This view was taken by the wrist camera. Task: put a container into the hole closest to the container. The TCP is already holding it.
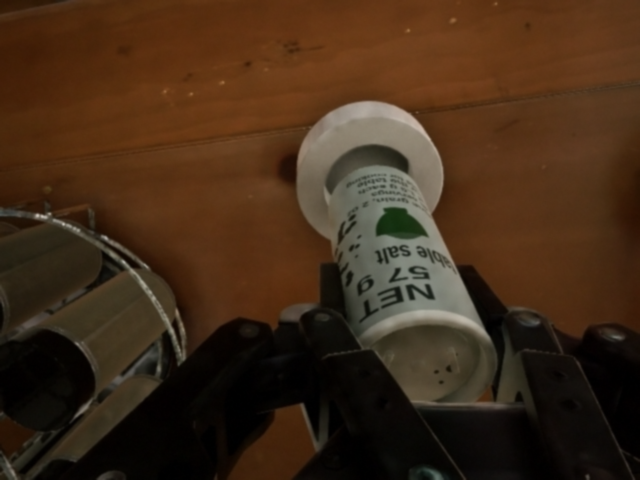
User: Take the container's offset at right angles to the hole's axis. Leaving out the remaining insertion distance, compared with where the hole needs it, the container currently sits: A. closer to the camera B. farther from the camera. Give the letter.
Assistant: B
